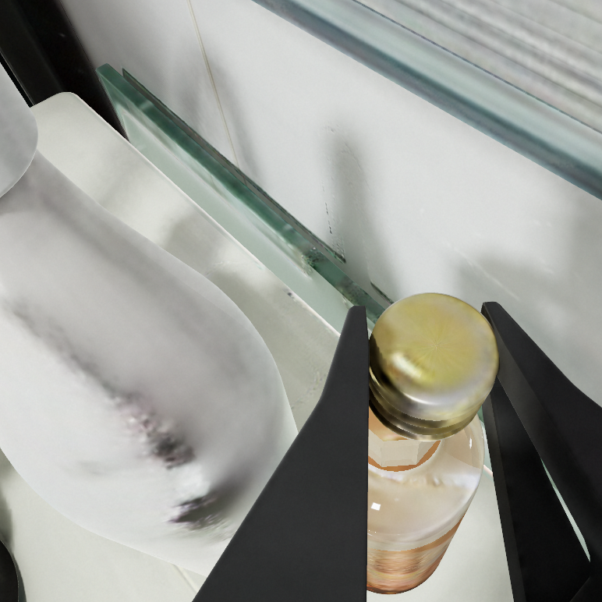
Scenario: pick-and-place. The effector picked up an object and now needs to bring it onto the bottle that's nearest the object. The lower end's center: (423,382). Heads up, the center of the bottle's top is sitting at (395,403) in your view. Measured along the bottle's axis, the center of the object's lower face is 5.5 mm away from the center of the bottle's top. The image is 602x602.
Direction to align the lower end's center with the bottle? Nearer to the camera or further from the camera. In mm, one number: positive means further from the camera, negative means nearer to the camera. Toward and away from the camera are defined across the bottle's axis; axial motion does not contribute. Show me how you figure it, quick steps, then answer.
Lower end at (423,382), bottle at (395,403)
Gap along the axis ≈ 5.5 mm
Pushed straight on, it lands at (422,392)
Its miss has a component of 13.0 px further from the camera
Scale that way ≈ 4.19 px/mm
Offset = 13.0 / 4.19 = 3.1 mm
=> -3.1
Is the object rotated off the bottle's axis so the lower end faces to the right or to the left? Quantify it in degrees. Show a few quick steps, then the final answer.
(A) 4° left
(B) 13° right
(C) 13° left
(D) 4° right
Lower end at (423,382)
10 mm back along its center line: (429,363)
If it were straight, that would be at (425,362)
The difference has a component of 3.7 px to the right
At about 4.94 px/mm, that's 3.7 / 4.94 = 0.7 mm
Its tail end leans asin(0.7 / 10) = 4° that way, so its lower end points to the left
=> A
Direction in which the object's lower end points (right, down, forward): [-0.07, 0.51, 0.86]
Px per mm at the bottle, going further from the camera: 4.2
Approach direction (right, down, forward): [0.01, 0.53, 0.85]
